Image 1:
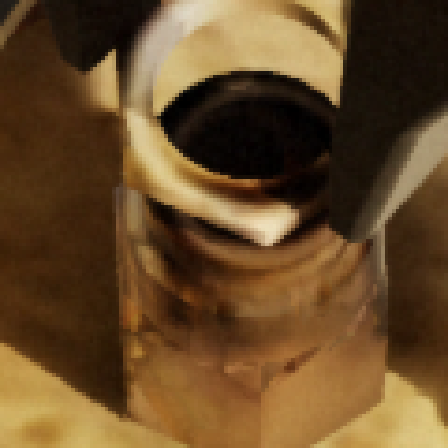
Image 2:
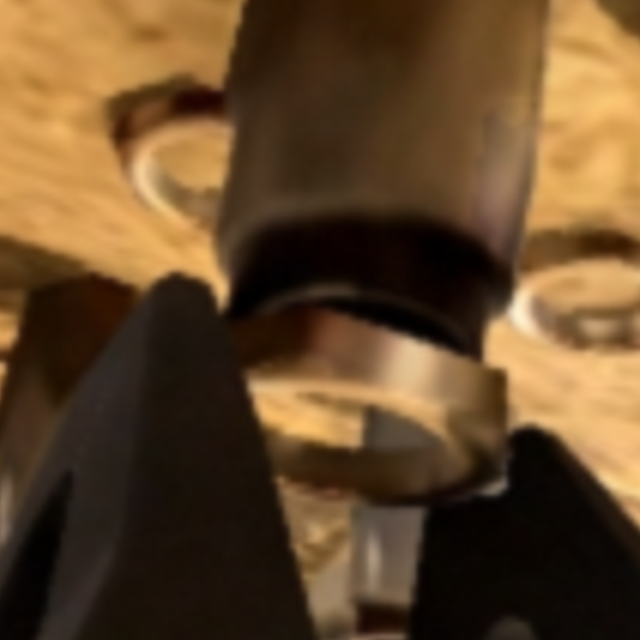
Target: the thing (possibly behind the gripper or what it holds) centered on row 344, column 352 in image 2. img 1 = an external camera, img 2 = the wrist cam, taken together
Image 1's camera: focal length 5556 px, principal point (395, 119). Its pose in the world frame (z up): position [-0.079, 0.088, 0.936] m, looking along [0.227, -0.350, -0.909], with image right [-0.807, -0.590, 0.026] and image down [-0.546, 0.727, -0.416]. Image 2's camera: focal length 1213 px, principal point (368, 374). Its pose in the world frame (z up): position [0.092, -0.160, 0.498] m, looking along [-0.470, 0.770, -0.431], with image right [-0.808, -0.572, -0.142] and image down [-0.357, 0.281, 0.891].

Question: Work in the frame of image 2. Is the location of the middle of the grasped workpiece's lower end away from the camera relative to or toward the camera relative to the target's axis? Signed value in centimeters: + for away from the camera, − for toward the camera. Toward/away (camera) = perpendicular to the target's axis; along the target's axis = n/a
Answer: -0.38

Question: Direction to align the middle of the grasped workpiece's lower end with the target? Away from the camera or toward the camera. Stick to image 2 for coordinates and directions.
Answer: Away

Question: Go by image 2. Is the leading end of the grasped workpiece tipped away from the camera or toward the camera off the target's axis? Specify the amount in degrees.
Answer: Toward, 1°

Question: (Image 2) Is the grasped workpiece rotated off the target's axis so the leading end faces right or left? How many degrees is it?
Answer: Right, 1°
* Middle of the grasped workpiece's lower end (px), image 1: (253, 104)
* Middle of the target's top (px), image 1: (251, 170)
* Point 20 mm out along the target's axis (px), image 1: (252, 81)
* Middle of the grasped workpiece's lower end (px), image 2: (339, 399)
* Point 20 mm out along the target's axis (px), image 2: (311, 585)
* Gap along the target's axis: 0.66 cm
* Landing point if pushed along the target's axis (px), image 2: (352, 322)
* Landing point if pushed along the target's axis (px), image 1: (253, 133)

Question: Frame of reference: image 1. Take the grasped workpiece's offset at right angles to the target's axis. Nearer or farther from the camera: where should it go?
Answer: nearer
